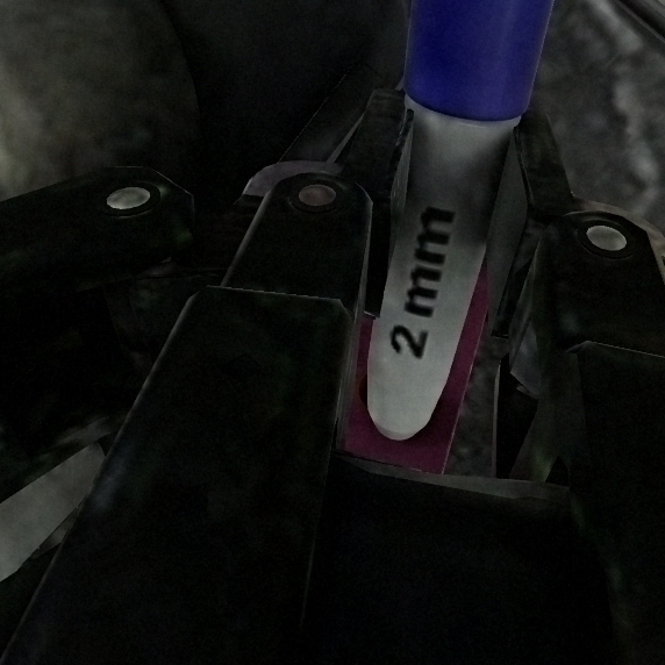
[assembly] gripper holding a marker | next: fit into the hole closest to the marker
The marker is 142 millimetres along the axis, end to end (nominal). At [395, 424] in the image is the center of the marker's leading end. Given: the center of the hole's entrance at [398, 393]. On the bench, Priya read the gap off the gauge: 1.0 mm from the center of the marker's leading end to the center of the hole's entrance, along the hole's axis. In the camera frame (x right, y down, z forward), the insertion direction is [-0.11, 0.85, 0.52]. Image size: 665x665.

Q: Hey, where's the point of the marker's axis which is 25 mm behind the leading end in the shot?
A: [409, 352]

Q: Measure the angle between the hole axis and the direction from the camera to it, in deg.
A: 47

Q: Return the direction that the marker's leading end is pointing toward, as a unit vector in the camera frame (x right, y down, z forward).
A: [-0.11, 0.80, 0.59]

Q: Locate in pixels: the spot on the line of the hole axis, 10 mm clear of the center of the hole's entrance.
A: [403, 364]

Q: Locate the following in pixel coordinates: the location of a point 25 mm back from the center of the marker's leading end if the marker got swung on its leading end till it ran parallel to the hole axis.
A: [409, 346]

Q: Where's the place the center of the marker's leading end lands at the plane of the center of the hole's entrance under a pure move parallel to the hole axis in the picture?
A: [395, 427]

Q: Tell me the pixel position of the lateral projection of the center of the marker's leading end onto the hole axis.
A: [398, 390]

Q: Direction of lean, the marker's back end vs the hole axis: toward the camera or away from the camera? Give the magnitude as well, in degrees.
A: 5 deg toward

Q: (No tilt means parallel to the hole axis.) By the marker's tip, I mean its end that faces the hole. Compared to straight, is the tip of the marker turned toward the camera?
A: No

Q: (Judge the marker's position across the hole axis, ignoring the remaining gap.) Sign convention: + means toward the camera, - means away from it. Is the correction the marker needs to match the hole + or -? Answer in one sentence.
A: The correction is -.

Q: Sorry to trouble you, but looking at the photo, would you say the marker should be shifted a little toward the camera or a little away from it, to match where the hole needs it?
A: away
